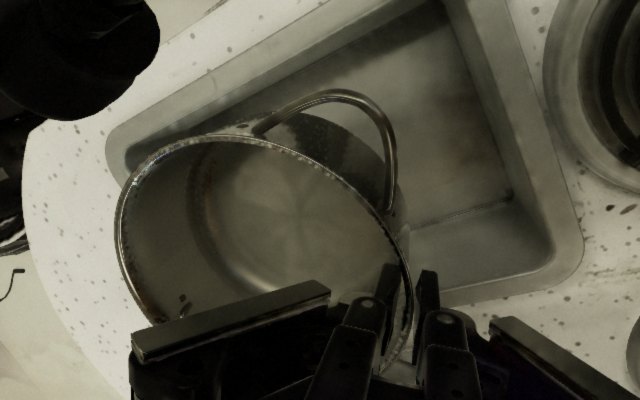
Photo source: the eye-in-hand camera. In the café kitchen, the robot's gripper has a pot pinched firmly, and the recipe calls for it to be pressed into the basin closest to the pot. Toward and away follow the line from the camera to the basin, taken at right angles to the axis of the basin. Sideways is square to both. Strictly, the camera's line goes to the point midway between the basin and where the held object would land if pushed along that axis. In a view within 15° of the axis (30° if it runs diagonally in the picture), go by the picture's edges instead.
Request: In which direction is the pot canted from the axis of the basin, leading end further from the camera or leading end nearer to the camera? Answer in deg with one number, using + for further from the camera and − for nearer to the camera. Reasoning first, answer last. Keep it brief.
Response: If it were straight, the pot would be seen about 34° from end-on
It's seen about 35° from end-on
Its back end leans 35 - 34 = 1° further from the camera, so its leading end points nearer to the camera
So: -1

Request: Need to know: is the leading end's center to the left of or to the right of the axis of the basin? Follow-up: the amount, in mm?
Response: Left, 3.5 mm

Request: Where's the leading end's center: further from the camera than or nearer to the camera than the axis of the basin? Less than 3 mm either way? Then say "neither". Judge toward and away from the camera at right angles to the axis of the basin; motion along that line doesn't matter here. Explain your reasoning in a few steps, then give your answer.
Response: Leading end at [299, 215], basin at [314, 203]
Gap along the axis ≈ 27.4 mm
Pushed straight in, it lands at [314, 194]
Its miss has a component of 8.0 px nearer to the camera
Scale that way ≈ 1.45 px/mm
Offset = 8.0 / 1.45 = 5.5 mm
So: Nearer
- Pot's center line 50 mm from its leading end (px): [262, 270]
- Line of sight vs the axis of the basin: 31 degrees
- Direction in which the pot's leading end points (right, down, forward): [0.27, -0.44, 0.85]
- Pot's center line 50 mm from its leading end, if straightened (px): [262, 269]
